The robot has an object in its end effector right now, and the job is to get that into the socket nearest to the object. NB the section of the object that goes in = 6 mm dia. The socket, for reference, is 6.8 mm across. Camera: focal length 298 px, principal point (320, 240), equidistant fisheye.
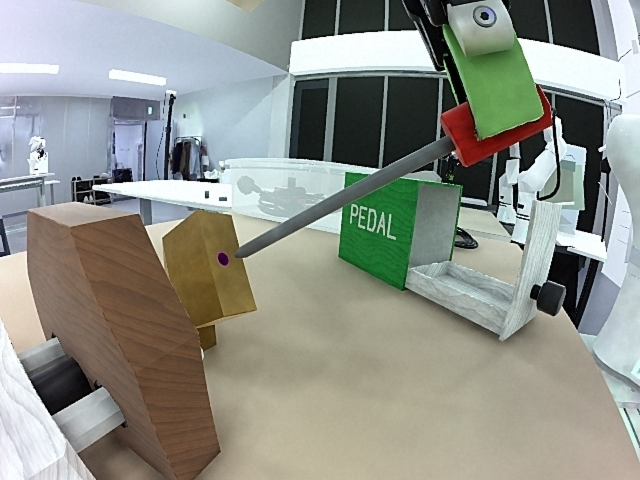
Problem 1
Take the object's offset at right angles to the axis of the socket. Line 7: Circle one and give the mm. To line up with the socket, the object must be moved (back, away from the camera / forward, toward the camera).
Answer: Forward, toward the camera, 2 mm

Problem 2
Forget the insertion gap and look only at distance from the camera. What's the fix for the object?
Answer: Move it toward the camera.

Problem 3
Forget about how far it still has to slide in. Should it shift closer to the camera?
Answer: Yes

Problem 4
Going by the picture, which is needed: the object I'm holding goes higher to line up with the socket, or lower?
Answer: higher

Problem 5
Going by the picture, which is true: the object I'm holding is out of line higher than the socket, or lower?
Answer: lower

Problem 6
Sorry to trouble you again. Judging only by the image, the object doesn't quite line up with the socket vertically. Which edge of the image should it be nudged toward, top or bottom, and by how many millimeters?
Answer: Top, 2 mm
